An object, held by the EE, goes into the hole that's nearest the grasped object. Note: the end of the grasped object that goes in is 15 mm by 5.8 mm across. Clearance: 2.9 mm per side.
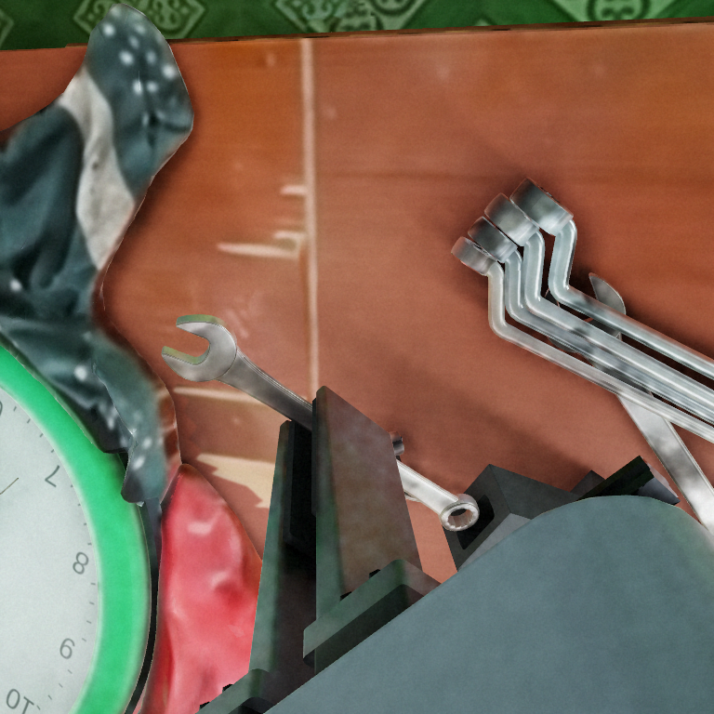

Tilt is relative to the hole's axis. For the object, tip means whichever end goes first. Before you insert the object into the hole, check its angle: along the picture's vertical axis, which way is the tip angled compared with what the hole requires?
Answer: Down
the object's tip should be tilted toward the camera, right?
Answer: yes
